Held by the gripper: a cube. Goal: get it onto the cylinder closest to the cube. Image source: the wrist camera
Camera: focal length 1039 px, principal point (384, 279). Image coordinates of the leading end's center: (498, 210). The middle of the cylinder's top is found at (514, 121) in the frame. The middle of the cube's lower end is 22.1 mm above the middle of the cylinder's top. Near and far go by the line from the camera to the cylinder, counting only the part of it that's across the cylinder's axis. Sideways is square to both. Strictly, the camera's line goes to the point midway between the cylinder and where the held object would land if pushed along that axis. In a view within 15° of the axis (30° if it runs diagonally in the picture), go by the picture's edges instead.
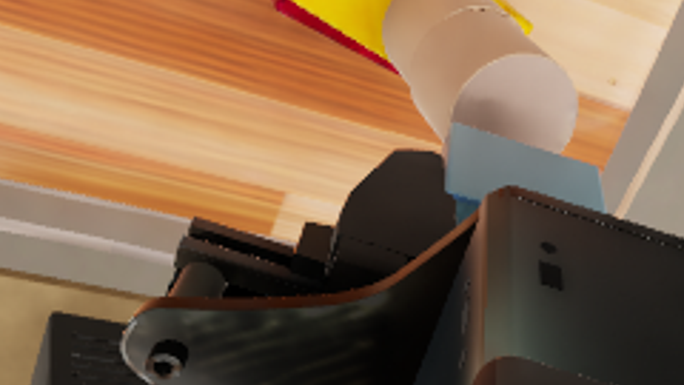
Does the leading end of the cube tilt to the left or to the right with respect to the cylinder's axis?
right

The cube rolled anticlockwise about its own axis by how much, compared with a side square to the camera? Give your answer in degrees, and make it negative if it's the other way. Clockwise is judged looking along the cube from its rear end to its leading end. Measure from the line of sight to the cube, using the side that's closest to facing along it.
-19

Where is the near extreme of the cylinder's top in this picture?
(475, 72)

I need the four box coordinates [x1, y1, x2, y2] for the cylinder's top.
[447, 53, 579, 184]

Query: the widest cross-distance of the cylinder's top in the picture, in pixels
143 px

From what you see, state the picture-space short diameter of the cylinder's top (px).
118 px

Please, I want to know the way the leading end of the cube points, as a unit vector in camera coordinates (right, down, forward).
[0.10, -0.53, 0.84]

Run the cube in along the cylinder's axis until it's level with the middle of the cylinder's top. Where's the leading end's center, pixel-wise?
(462, 162)
